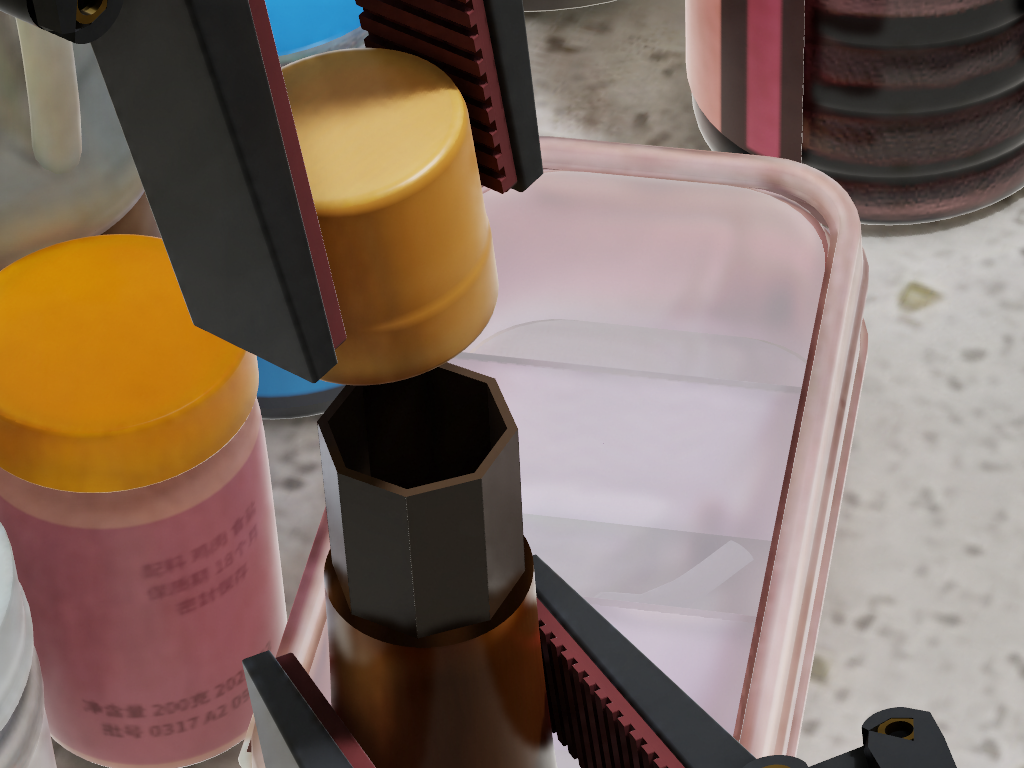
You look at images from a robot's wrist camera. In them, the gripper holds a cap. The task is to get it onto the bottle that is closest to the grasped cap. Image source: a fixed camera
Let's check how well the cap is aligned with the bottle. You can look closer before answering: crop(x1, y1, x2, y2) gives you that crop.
crop(200, 30, 710, 540)
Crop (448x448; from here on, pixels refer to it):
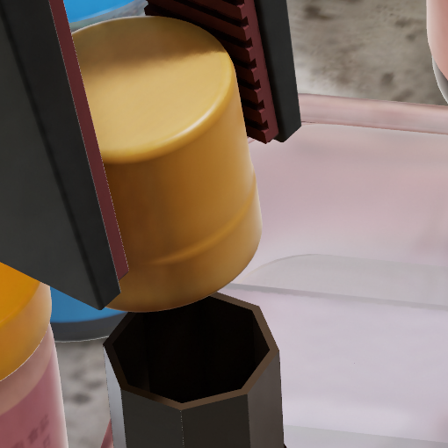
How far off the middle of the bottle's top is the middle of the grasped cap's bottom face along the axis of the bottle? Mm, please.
20 mm
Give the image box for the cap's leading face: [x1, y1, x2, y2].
[55, 170, 263, 313]
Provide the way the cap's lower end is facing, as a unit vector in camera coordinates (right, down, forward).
[0.14, 0.71, 0.68]
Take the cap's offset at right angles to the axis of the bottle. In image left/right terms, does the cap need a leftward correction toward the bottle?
No
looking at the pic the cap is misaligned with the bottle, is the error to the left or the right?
to the left
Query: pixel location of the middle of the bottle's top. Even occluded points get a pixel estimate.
(190, 346)
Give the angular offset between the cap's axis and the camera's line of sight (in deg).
49°
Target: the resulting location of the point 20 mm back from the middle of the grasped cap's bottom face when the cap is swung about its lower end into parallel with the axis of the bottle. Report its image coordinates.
(150, 142)
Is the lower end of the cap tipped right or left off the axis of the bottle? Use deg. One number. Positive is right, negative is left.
+6
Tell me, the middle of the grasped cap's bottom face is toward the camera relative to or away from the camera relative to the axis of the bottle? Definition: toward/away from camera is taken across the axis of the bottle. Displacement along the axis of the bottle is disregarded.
away
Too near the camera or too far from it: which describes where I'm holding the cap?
Too far from it.
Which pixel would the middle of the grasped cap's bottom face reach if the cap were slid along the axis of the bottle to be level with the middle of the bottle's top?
(167, 333)
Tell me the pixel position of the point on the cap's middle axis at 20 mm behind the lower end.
(136, 144)
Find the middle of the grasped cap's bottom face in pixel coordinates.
(159, 240)
